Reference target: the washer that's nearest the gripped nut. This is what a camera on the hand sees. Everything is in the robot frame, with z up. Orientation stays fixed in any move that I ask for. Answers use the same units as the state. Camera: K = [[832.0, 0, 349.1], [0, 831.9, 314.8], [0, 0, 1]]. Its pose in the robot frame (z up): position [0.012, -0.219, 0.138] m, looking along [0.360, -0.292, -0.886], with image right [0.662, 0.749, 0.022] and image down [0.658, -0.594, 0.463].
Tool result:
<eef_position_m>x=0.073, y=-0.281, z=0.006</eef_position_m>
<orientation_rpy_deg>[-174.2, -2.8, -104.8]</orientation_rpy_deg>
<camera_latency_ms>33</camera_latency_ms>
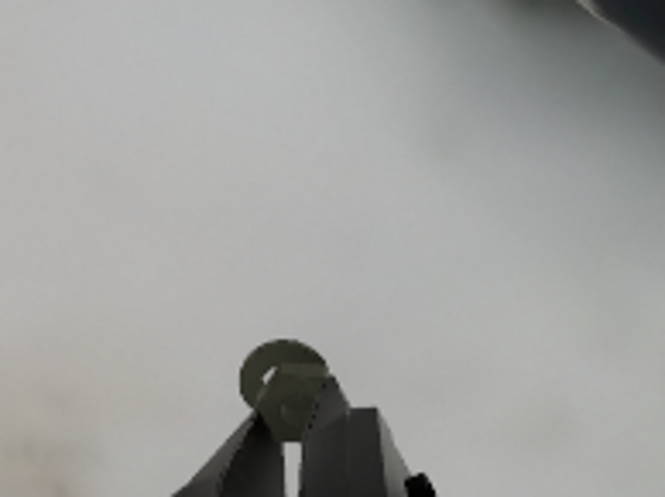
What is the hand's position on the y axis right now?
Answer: -0.281 m

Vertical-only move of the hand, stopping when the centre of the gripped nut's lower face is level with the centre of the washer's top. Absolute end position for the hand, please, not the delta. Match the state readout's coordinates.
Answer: x=0.073, y=-0.281, z=0.003
